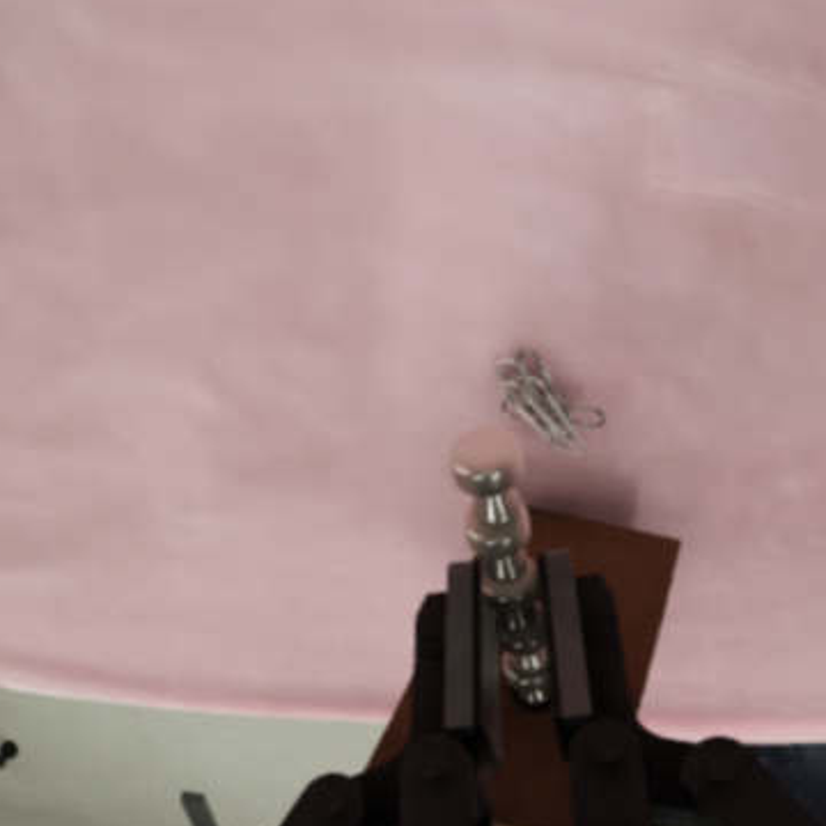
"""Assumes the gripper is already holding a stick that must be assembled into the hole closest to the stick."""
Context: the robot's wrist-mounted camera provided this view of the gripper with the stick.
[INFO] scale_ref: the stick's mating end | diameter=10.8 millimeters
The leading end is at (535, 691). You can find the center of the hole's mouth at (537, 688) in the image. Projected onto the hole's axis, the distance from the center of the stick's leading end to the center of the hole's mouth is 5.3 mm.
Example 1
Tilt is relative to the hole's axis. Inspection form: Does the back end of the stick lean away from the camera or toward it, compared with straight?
The back end leans 6° toward the camera.
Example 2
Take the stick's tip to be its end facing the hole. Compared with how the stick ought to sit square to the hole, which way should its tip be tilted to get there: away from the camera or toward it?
Toward it
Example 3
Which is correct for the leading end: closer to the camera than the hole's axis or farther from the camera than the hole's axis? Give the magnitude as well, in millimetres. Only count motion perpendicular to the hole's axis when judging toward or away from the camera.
Closer, 4 mm
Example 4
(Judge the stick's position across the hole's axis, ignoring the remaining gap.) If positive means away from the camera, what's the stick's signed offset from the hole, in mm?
-4 mm
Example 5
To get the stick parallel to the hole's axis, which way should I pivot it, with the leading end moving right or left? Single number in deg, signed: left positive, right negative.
7
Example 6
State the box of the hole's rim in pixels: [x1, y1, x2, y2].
[510, 666, 565, 711]
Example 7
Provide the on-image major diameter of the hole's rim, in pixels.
55 px
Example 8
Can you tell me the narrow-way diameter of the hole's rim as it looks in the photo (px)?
45 px
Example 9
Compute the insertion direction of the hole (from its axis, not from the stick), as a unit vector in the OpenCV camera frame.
[0.00, 0.72, 0.69]
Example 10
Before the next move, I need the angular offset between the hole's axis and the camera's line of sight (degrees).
33°
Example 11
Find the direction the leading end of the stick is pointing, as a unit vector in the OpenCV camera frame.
[0.14, 0.64, 0.75]
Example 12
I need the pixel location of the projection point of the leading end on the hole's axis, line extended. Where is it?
(538, 676)
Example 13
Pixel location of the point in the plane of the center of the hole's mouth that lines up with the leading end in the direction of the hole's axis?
(535, 702)
